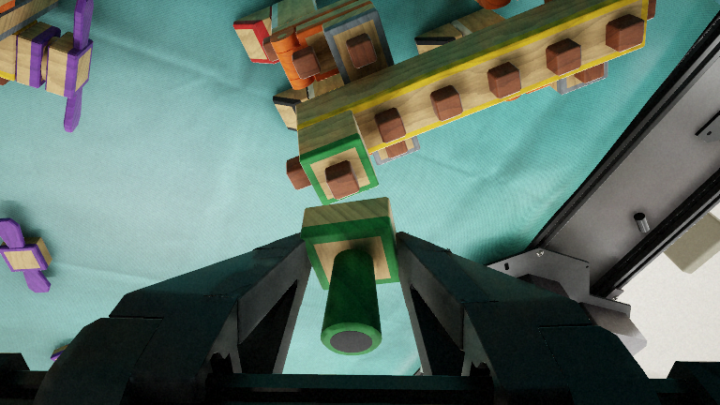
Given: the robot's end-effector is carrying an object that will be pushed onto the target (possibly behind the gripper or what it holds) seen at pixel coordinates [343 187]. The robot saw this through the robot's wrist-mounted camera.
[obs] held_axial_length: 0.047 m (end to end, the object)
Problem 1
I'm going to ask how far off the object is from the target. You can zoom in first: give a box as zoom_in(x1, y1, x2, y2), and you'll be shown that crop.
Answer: zoom_in(200, 80, 480, 360)
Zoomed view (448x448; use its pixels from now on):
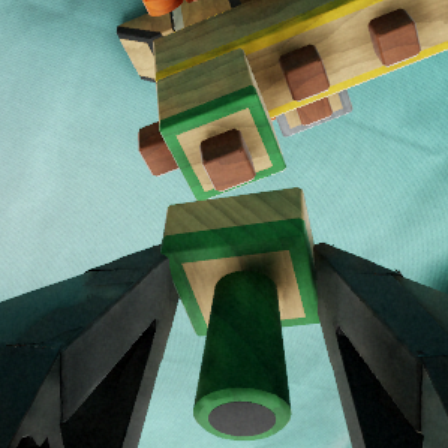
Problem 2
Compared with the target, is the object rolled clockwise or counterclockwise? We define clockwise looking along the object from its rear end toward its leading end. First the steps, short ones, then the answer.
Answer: Across its leading end, its midline runs from (184, 248) to (312, 231)
Matched to the target, that would run from (187, 254) to (310, 225)
So it's rolled about 8° clockwise
Answer: Clockwise
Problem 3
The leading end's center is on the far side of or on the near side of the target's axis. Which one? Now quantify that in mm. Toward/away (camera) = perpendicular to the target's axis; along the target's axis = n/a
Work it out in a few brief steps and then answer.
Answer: Leading end at (247, 240), target at (230, 172)
Gap along the axis ≈ 42.2 mm
Pushed straight on, it lands at (226, 144)
Its miss has a component of 27.4 px to the near side
Scale that way ≈ 2.8 px/mm
Offset = 27.4 / 2.8 = 9.8 mm
Answer: Near side, 9.8 mm
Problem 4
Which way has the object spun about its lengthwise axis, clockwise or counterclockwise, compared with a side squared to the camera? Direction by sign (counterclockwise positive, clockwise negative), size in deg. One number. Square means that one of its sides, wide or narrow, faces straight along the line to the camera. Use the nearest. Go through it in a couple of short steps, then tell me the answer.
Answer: Across its leading end, its midline runs from (184, 248) to (312, 231)
Square to the camera, that would run from (182, 238) to (312, 241)
So it's rolled about 13° counterclockwise
Answer: +13
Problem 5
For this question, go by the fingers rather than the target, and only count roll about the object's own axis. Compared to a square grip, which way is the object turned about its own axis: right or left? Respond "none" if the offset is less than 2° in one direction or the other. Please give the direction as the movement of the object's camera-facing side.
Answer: Left
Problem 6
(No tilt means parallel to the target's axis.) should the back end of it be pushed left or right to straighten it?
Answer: right
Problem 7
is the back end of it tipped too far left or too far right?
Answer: left
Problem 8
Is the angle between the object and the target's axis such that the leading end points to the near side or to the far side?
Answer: Near side
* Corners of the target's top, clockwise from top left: (202, 163), (242, 148), (256, 180), (218, 195)
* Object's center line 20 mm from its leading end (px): (245, 306)
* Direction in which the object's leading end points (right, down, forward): [0.01, -0.68, 0.73]
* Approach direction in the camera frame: [-0.15, -0.60, 0.78]
